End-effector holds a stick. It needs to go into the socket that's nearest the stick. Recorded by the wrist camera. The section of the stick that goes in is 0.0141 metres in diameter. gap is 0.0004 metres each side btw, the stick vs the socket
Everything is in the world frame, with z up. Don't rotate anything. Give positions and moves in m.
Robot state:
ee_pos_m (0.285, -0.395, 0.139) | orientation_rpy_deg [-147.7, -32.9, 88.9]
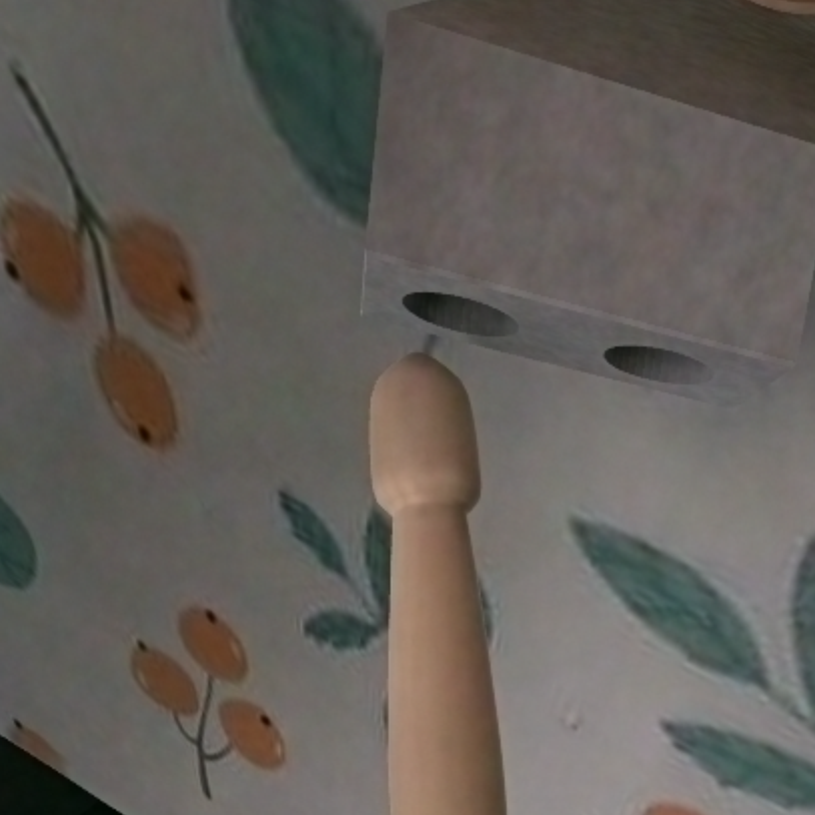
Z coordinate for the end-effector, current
0.139 m
